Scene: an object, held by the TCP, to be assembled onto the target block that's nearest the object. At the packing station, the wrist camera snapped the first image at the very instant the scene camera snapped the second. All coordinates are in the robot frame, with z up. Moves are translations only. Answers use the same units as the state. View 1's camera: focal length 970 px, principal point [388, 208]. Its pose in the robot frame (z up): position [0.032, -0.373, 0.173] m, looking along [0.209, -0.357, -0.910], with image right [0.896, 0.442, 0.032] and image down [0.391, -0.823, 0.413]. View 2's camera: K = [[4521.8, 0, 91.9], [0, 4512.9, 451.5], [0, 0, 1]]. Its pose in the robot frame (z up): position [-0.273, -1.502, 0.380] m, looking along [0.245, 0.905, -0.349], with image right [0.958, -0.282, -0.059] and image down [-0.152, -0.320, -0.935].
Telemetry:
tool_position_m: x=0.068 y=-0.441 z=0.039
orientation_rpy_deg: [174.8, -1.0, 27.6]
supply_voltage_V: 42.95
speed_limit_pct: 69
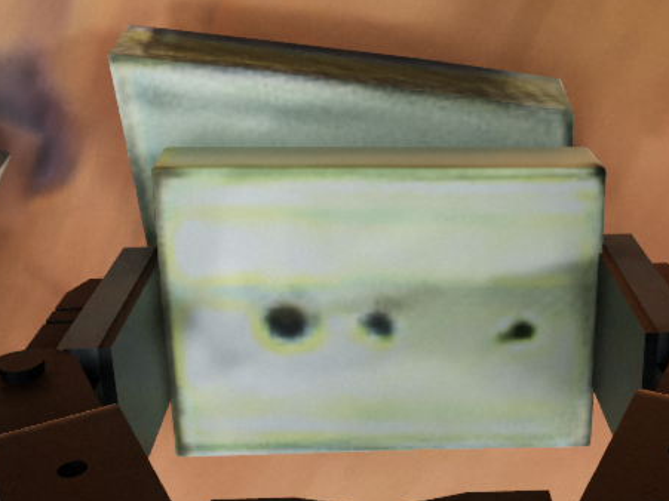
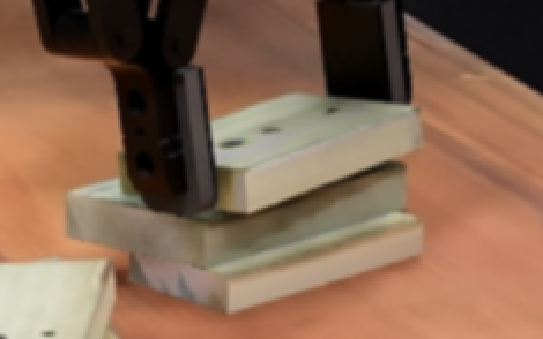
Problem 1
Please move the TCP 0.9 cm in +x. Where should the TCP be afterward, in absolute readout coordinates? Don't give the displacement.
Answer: x=0.077 y=-0.441 z=0.039
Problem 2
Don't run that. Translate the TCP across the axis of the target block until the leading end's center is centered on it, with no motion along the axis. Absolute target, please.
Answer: x=0.060 y=-0.434 z=0.039
